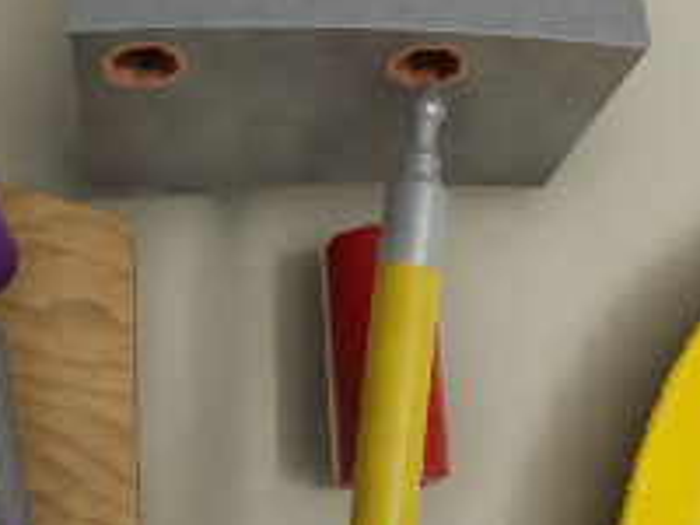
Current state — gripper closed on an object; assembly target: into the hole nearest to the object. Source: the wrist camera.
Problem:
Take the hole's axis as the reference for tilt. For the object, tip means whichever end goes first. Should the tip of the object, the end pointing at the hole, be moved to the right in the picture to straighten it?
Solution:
No

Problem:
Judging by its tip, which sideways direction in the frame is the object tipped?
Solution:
Right

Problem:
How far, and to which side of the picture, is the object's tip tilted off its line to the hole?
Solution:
10° to the right

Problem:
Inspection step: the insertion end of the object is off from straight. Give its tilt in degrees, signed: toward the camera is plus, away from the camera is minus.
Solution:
3°

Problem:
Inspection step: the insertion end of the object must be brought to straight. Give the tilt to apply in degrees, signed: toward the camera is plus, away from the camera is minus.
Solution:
-3°

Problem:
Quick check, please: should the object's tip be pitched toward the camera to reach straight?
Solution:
No
